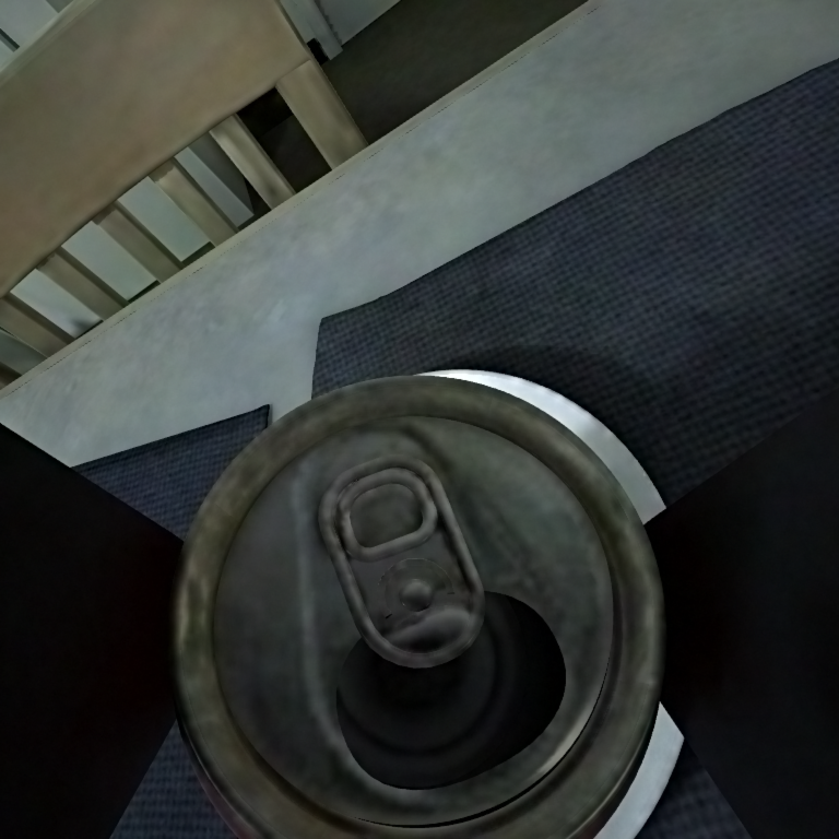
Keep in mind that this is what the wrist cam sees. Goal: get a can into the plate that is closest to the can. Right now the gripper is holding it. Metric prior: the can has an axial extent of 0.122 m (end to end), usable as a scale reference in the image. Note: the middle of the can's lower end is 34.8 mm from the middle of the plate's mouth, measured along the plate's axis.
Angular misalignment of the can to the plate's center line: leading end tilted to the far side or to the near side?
Far side
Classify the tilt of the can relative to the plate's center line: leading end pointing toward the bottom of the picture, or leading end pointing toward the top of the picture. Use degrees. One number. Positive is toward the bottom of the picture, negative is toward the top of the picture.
6
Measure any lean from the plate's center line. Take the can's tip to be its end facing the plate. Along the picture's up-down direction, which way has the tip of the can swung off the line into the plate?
Downward
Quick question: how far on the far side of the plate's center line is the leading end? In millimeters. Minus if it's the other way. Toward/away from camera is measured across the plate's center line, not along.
-24
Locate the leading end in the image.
(415, 658)
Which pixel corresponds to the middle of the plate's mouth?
(407, 603)
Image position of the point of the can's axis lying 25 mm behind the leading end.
(415, 652)
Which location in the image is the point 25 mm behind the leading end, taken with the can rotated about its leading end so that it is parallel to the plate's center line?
(374, 653)
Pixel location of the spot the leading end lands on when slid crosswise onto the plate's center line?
(361, 589)
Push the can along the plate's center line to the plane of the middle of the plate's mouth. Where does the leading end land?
(458, 664)
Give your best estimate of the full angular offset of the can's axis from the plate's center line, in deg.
26°
